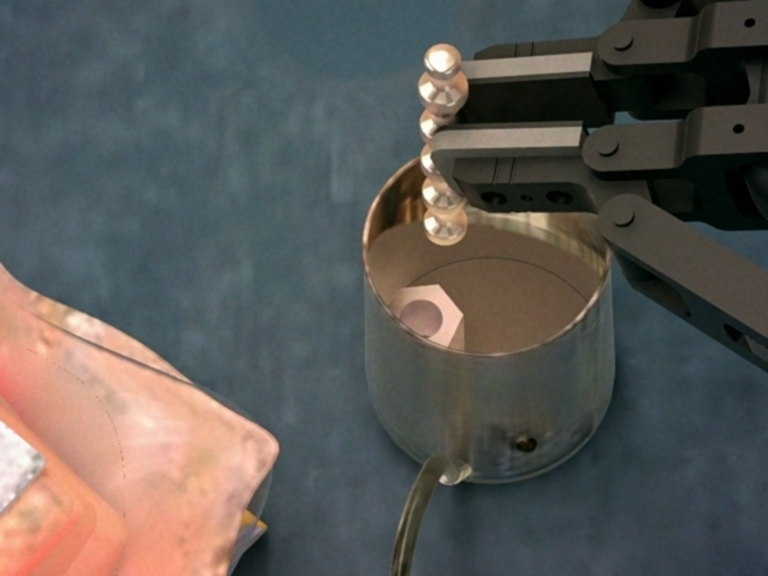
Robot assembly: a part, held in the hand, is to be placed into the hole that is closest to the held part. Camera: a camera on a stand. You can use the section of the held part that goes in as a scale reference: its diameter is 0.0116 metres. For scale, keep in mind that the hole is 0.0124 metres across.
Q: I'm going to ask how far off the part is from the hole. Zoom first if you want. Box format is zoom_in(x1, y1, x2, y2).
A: zoom_in(340, 120, 580, 360)
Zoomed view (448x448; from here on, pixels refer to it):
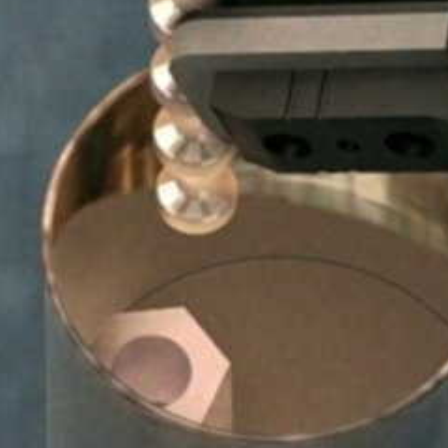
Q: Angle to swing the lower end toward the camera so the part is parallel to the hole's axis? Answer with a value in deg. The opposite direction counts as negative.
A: 0
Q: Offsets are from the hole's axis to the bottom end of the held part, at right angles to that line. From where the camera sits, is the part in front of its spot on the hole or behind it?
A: behind
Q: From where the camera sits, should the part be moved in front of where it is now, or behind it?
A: in front
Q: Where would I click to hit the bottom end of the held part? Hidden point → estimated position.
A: (196, 200)
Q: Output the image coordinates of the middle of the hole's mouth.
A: (151, 371)
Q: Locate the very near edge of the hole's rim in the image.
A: (152, 408)
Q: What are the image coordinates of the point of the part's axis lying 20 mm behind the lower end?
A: (195, 130)
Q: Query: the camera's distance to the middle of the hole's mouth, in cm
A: 51.6 cm
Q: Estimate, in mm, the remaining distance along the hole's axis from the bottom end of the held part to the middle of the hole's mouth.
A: 44 mm
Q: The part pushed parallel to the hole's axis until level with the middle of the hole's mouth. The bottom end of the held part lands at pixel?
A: (201, 340)
